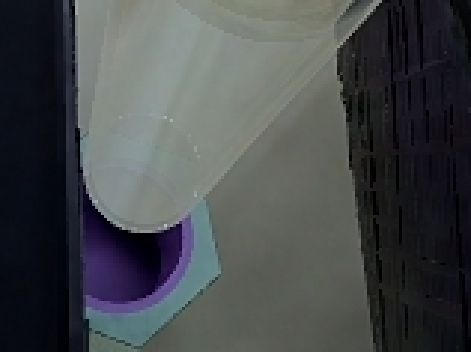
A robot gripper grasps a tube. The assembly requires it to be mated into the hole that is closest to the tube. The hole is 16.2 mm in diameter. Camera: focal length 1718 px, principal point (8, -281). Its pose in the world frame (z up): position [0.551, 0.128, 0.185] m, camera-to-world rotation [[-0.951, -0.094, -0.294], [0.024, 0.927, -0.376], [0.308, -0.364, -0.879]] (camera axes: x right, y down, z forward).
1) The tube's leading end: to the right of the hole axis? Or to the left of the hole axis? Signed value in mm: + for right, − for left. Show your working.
Leading end at (144, 170), hole at (117, 234)
Gap along the axis ≈ 3.2 mm
Pushed straight in, it lands at (142, 173)
Its miss has a component of 26.6 px right
Scale that way ≈ 7.99 px/mm
Offset = 26.6 / 7.99 = 3.3 mm
Answer: +3.3
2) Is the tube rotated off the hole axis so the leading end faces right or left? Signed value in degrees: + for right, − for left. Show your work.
Leading end at (144, 170)
50 mm back along its center line: (166, 123)
If it were straight, that would be at (176, 102)
The difference has a component of 10.3 px left
At about 10.31 px/mm, that's 10.3 / 10.31 = 1.0 mm
Its back end leans asin(1.0 / 50) = 1° that way, so its leading end points right
Answer: +1
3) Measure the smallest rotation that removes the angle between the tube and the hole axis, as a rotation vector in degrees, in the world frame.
[2, -1, -1]
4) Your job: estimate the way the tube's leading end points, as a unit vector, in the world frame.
[-0.34, -0.04, -0.94]
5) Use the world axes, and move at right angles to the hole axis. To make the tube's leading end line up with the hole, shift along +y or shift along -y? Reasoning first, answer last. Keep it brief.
Move right ≈ -3.3 mm, along [-0.95, 0.02, 0.32]
Move toward the bottom of the picture ≈ 7.4 mm, along [0.02, 1.00, -0.01]
y: -3.3 × 0.02 + 7.4 × 1.0 = 7.3 mm
Answer: +y
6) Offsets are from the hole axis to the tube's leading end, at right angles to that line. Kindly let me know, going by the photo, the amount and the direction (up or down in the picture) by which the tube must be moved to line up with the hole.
Down, 7.4 mm
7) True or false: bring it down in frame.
True
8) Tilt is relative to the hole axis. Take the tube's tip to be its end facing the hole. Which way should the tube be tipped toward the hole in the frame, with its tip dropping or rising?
dropping
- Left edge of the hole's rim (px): (52, 234)
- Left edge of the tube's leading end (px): (83, 170)
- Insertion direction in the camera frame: [0.01, 0.38, 0.93]
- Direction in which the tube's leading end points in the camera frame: [0.03, 0.34, 0.94]
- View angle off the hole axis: 6 degrees
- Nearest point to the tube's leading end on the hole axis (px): (118, 231)
